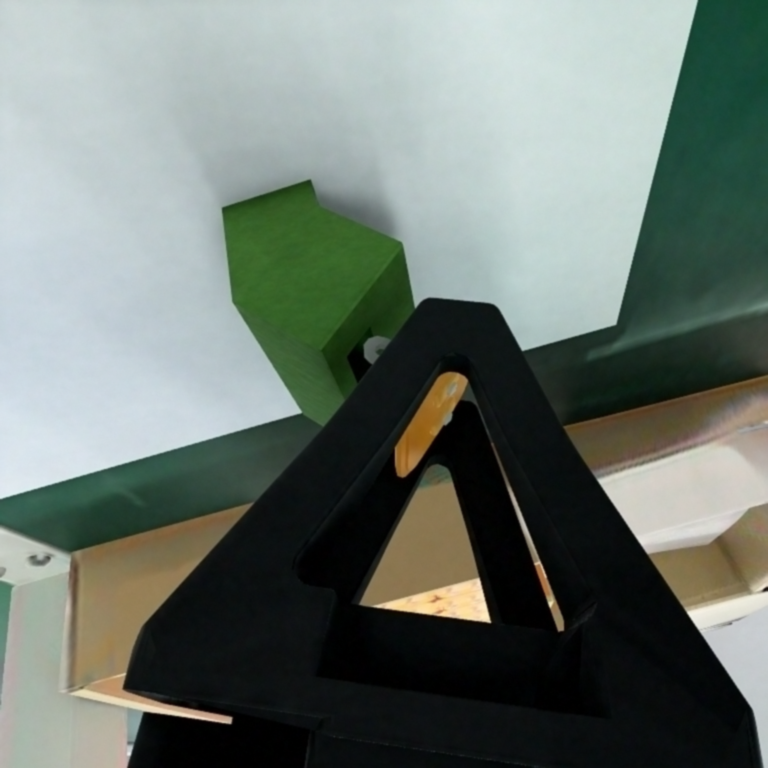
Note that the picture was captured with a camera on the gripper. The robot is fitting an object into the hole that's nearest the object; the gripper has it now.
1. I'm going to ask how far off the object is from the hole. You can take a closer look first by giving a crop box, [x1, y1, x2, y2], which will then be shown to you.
[270, 230, 480, 440]
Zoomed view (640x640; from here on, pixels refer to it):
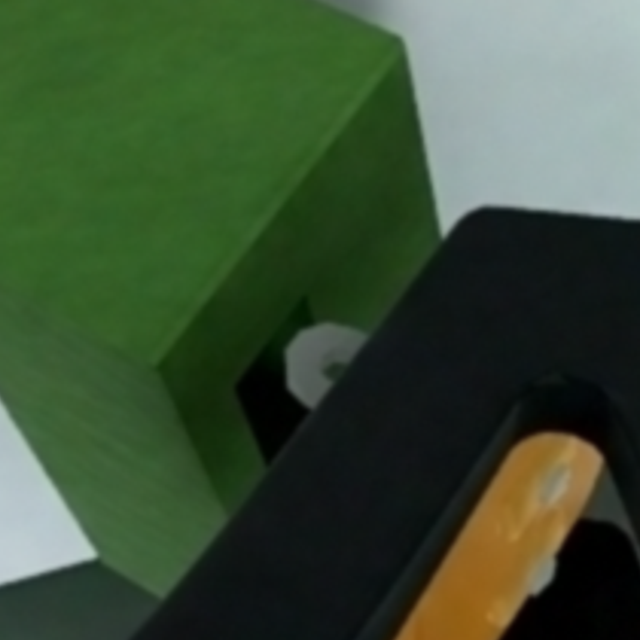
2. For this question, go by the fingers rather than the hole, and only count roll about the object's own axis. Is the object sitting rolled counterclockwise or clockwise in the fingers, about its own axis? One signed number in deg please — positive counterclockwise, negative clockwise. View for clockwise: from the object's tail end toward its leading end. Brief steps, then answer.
Across its leading end, its midline runs from [276, 424] to [316, 372]
Square in the fingers, that would run from [276, 423] to [316, 372]
So it's rolled about 1° counterclockwise
Answer: 1
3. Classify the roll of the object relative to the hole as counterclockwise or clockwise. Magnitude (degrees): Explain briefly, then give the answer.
Across its leading end, its midline runs from [276, 424] to [316, 372]
Matched to the hole, that would run from [276, 426] to [316, 370]
So it's rolled about 8° clockwise
Answer: 8° clockwise
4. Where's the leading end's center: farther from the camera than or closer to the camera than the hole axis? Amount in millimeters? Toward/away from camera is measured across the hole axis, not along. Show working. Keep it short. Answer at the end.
Leading end at [296, 398], hole at [290, 397]
Gap along the axis ≈ 4.8 mm
Pushed straight in, it lands at [242, 368]
Its miss has a component of 56.1 px closer to the camera
Scale that way ≈ 5.76 px/mm
Offset = 56.1 / 5.76 = 9.7 mm
Answer: 9.7 mm closer
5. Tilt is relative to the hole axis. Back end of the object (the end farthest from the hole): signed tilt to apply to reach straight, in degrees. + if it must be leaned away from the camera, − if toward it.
-4°
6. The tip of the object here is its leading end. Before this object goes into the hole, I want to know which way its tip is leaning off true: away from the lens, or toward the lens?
Toward the lens
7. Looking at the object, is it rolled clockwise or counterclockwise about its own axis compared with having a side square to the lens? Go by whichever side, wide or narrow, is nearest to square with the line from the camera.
Clockwise
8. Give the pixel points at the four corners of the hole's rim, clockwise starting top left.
[305, 293], [341, 407], [277, 493], [233, 386]
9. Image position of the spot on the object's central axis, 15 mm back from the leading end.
[479, 494]
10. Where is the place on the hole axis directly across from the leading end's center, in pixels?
[341, 425]
